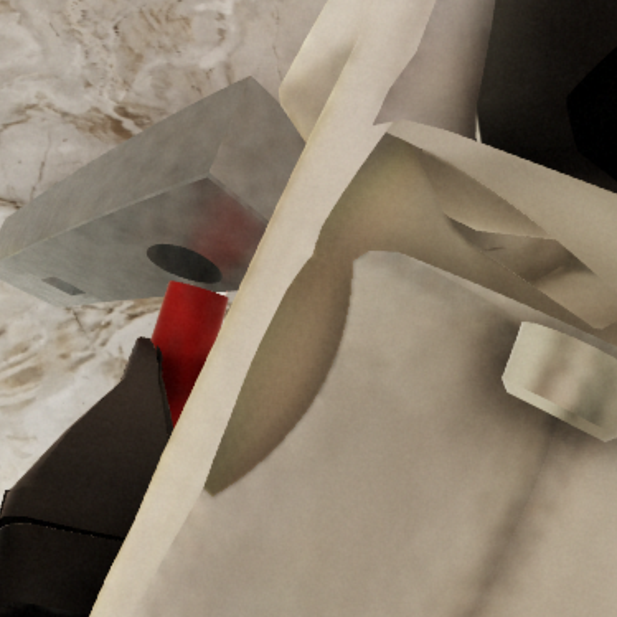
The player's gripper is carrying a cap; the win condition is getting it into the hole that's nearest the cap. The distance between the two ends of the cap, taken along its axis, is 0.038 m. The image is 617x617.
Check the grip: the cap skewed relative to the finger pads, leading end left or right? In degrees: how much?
0 degrees

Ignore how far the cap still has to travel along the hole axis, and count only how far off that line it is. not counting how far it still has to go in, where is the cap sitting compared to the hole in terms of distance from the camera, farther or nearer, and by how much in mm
nearer, 4.5 mm

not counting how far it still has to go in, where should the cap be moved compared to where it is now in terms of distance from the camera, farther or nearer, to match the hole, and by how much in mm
farther, 4.5 mm

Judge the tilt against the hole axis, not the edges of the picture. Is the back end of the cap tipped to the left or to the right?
right

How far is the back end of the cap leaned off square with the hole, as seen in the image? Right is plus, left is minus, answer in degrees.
4°

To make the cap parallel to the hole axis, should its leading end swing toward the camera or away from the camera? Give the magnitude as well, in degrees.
away, 15 degrees

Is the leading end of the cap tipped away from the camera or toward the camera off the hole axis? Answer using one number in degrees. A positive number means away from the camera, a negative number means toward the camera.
-15
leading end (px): [199, 289]
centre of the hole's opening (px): [184, 264]
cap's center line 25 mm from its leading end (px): [171, 384]
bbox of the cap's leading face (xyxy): [169, 280, 229, 298]
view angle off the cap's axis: 87 degrees
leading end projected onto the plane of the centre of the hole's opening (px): [207, 266]
